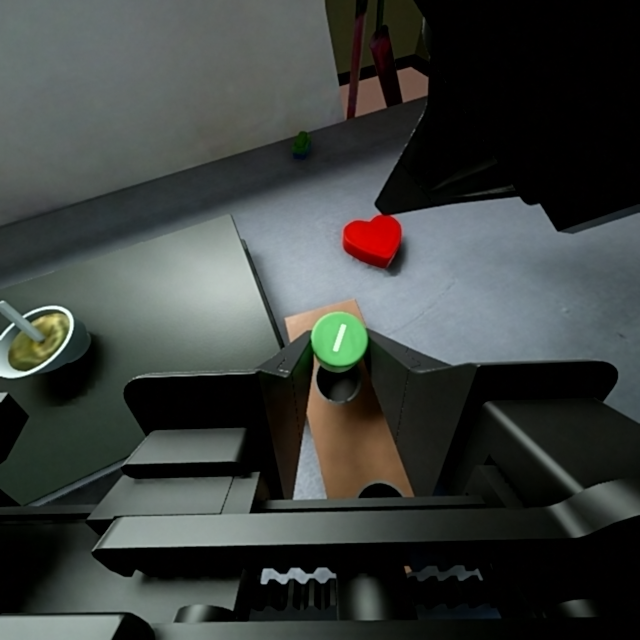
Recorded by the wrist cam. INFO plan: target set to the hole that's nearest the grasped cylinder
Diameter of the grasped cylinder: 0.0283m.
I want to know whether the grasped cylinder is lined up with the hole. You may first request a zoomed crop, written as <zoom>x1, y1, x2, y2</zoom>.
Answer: <zoom>270, 290, 410, 430</zoom>
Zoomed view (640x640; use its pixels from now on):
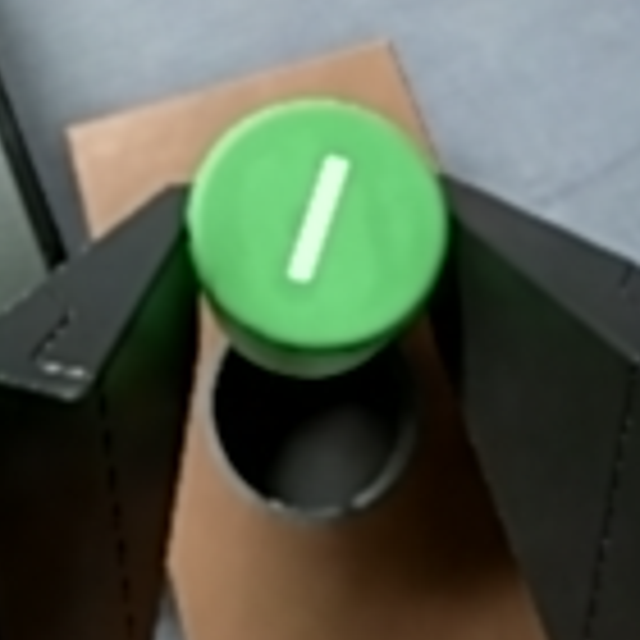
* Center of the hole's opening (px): (314, 402)
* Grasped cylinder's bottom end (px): (305, 272)
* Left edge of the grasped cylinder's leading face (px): (203, 273)
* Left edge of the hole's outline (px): (211, 403)
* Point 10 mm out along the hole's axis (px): (318, 396)
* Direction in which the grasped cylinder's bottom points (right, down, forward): [0.03, 0.36, 0.93]
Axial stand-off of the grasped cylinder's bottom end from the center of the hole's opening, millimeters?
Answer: Unclear from nearly end-on: probably 5 to 19 mm. A look from the side would help.
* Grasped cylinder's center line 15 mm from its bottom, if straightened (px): (311, 245)
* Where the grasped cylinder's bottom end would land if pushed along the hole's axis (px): (302, 286)
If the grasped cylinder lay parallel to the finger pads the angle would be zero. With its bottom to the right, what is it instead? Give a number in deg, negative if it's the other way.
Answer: 0.2
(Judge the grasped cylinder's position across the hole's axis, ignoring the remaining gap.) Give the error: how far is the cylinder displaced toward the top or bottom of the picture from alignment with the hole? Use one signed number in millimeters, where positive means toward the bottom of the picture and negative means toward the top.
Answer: -17 mm
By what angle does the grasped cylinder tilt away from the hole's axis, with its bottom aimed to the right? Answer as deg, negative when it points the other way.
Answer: 0.0
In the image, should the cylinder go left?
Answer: No
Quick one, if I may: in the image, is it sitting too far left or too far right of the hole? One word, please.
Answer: left
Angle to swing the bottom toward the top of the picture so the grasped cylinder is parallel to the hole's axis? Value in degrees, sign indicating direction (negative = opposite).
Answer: -0.9
